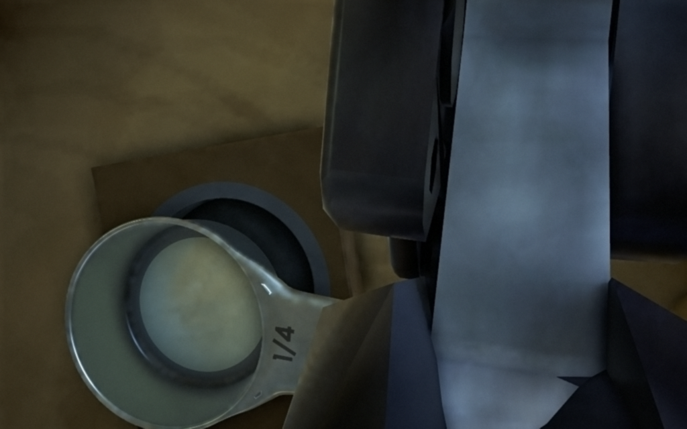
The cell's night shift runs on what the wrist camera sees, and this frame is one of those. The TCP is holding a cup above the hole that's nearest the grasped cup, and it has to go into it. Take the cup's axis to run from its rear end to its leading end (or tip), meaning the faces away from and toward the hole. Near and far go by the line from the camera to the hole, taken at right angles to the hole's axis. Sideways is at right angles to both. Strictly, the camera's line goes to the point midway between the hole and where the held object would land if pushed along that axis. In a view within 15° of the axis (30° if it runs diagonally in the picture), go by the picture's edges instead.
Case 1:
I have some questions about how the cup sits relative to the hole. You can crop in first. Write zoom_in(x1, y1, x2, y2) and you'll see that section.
zoom_in(40, 29, 440, 429)
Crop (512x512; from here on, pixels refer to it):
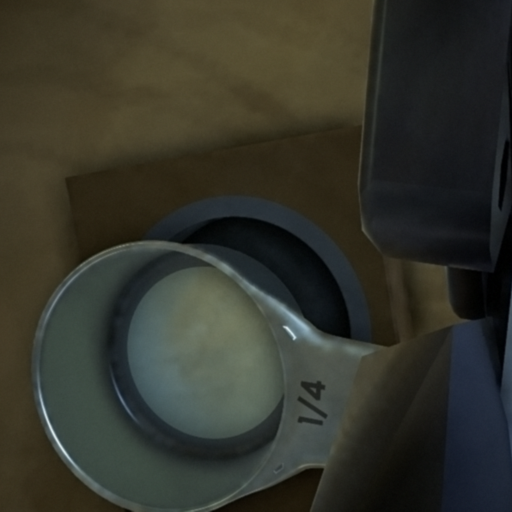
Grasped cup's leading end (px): (208, 352)
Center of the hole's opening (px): (237, 333)
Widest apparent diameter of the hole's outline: 234 px
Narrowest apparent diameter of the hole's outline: 215 px
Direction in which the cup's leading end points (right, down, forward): [0.19, -0.08, 0.98]
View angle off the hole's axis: 26°
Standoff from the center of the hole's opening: 0.2 mm
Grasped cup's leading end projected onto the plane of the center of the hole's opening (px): (209, 352)
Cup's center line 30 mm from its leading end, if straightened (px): (143, 387)
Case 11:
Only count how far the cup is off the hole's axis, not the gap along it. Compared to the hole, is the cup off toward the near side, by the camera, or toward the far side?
Toward the far side, 8.9 mm.
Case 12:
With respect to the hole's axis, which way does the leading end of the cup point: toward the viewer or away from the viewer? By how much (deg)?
0°
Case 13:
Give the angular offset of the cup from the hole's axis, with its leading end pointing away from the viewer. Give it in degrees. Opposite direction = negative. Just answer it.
0
